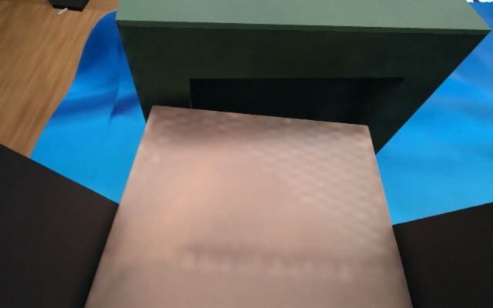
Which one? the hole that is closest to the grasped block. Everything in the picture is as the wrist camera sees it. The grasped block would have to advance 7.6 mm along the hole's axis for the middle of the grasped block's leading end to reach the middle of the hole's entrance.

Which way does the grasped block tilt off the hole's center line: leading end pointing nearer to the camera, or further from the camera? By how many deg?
6° further
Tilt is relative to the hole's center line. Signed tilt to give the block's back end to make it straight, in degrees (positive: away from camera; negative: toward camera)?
+6°
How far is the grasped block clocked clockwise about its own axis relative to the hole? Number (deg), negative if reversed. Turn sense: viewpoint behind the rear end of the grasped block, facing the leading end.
-1
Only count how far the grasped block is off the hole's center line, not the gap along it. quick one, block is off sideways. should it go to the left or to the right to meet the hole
to the right
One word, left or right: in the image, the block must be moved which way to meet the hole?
right
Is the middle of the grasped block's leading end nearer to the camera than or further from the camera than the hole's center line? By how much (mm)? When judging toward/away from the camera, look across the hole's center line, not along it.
4.1 mm further
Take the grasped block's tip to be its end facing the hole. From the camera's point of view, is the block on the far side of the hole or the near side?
The far side
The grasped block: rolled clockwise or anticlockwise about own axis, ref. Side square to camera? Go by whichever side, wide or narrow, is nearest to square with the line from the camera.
clockwise
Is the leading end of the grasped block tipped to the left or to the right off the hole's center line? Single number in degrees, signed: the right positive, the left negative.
9
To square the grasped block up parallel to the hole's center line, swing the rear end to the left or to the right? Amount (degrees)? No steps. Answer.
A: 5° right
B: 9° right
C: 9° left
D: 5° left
B
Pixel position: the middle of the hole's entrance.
(279, 143)
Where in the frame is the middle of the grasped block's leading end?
(250, 173)
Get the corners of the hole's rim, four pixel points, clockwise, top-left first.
(187, 77), (405, 77), (328, 178), (196, 186)
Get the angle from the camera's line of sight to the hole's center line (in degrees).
58
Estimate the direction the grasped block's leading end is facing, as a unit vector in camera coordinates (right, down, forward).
[0.06, -0.81, 0.58]
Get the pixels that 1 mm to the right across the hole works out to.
2.9
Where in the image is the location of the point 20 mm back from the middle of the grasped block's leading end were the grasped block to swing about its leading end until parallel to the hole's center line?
(258, 229)
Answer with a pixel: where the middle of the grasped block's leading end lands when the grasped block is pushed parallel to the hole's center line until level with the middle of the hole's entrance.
(248, 154)
